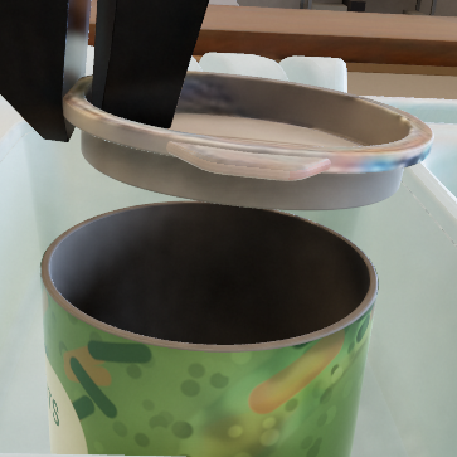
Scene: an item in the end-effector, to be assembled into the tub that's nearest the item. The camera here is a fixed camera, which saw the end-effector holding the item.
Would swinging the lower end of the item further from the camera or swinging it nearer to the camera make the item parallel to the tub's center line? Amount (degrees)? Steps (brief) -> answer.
Lower end at (241, 158)
10 mm back along its center line: (248, 103)
If it were straight, that would be at (244, 103)
The difference has a component of 0.4 px further from the camera
At about 1.29 px/mm, that's 0.4 / 1.29 = 0.3 mm
Its upper end leans asin(0.3 / 10) = 2° that way, so its lower end points nearer to the camera
Final answer: 2° further
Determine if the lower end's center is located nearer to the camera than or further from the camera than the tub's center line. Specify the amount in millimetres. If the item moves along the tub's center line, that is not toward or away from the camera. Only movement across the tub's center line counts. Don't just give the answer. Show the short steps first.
Lower end at (241, 158), tub at (210, 259)
Gap along the axis ≈ 19.0 mm
Pushed straight in, it lands at (234, 253)
Its miss has a component of 7.5 px further from the camera
Scale that way ≈ 2.25 px/mm
Offset = 7.5 / 2.25 = 3.3 mm
Final answer: 3.3 mm further
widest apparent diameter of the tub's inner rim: 319 px
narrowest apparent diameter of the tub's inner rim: 141 px
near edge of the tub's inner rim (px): (202, 344)
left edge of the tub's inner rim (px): (53, 249)
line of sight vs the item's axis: 75°
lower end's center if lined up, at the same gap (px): (215, 162)
